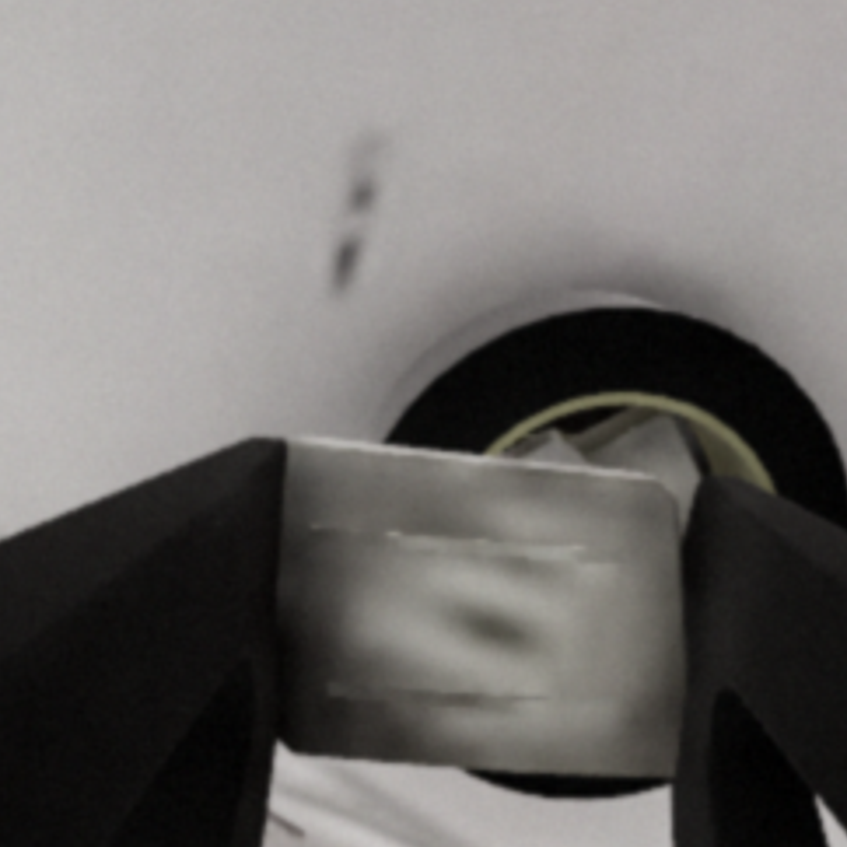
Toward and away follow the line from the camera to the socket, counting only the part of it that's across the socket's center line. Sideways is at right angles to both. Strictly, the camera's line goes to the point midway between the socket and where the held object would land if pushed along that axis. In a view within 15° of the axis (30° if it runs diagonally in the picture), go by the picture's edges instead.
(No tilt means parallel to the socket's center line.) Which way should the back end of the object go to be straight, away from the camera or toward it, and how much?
Away from the camera, 11.8 degrees.
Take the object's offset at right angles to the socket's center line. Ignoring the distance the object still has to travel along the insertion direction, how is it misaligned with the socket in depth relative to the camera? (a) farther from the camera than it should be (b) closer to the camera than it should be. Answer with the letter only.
b
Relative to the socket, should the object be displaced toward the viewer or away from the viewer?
Away from the viewer
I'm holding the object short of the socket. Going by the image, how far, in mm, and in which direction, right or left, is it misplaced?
11 mm, left
